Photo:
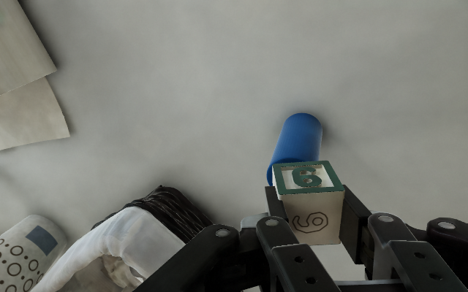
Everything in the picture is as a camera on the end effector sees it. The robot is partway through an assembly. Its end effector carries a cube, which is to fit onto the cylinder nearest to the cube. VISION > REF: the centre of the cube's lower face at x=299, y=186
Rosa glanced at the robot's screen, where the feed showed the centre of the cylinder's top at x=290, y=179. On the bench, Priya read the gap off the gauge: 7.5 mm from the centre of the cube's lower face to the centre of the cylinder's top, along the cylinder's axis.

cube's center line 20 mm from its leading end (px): x=306, y=207
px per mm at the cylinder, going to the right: 1.8
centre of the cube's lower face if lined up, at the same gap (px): x=288, y=187
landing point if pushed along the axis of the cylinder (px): x=301, y=178
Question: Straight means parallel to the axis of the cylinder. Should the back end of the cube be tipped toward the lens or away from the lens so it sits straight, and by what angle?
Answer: Away from the lens, 9°
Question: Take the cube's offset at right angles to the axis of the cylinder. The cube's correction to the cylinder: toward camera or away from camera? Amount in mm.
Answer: Away from camera, 2 mm.
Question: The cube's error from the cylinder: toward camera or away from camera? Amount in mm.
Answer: Toward camera, 2 mm.
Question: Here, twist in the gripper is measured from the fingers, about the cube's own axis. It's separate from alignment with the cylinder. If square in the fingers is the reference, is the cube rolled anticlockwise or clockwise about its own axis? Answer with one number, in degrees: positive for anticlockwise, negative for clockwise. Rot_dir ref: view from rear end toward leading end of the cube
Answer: 2
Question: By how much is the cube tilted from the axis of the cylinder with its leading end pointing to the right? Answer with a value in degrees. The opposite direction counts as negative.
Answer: -15
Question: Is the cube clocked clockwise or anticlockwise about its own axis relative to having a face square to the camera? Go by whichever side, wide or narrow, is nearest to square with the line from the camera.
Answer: clockwise
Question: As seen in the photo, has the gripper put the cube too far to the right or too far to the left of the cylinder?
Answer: It has put it too far to the right.
